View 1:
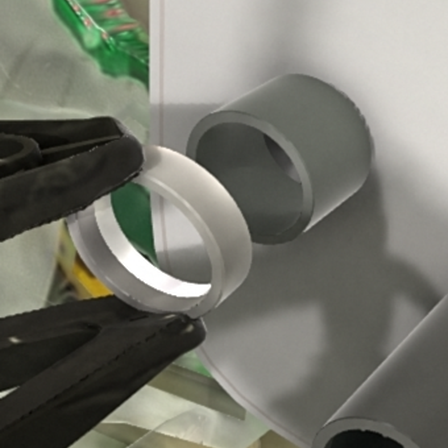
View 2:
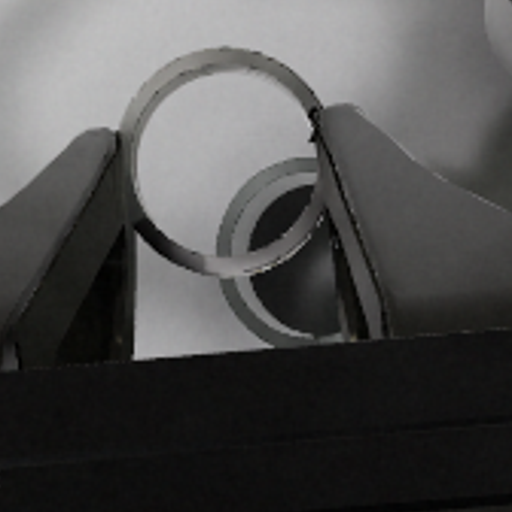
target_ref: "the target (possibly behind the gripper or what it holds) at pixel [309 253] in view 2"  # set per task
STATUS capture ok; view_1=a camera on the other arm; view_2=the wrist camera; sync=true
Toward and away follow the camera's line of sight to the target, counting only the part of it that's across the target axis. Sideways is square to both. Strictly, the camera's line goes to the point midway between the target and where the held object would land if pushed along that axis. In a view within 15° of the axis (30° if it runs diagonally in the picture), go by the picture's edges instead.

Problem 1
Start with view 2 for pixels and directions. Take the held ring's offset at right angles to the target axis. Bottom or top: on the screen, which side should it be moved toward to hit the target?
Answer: bottom
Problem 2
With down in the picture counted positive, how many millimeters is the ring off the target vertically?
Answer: -9.4 mm
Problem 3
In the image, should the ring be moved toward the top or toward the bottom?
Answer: Bottom
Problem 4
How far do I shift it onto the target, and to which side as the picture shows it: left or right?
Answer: 7.5 mm to the right
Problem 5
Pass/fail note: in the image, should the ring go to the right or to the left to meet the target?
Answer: To the right
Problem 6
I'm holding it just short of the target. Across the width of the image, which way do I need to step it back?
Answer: To the right.
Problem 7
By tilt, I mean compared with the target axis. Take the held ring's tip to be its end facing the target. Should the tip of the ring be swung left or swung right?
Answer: It should be swung right.
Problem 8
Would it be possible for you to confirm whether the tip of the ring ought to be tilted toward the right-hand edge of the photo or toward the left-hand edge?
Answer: It ought to be tilted toward the right-hand edge.
